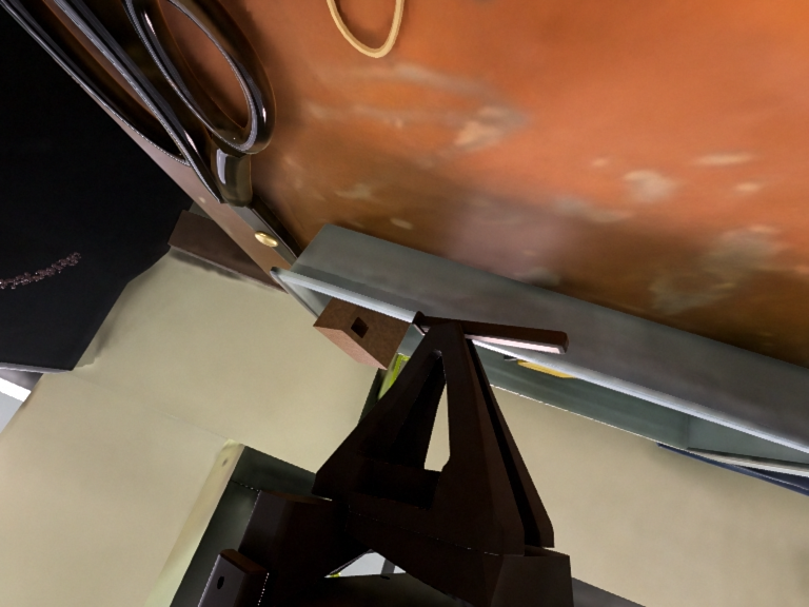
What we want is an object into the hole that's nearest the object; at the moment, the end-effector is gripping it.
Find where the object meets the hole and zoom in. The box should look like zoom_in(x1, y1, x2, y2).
zoom_in(270, 200, 510, 440)
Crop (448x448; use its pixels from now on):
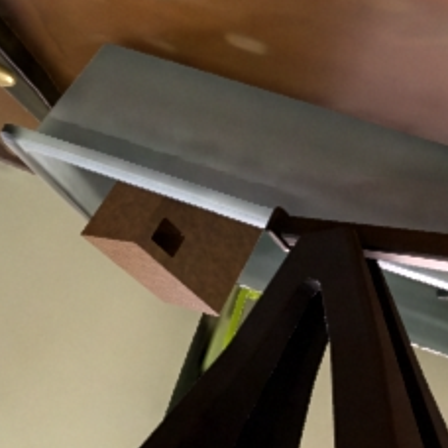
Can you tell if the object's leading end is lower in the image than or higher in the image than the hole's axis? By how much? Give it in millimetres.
6.4 mm higher
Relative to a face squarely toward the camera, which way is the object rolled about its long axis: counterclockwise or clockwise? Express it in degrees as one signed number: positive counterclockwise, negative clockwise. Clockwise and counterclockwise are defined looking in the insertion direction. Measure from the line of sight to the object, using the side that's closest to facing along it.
-29
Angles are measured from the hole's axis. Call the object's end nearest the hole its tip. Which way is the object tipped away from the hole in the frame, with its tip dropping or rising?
rising
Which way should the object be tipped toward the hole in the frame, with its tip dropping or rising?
dropping
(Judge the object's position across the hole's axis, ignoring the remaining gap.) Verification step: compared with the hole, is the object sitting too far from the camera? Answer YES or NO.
NO
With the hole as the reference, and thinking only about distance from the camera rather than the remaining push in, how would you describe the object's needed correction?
Further from the camera
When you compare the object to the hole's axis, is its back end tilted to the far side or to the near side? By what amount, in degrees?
2° to the near side
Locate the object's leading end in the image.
[278, 228]
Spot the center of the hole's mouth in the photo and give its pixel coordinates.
[168, 237]
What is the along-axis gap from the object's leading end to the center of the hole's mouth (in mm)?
54.8
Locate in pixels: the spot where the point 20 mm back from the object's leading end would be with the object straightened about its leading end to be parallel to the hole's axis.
[340, 234]
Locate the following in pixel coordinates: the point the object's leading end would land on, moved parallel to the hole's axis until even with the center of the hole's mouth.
[154, 217]
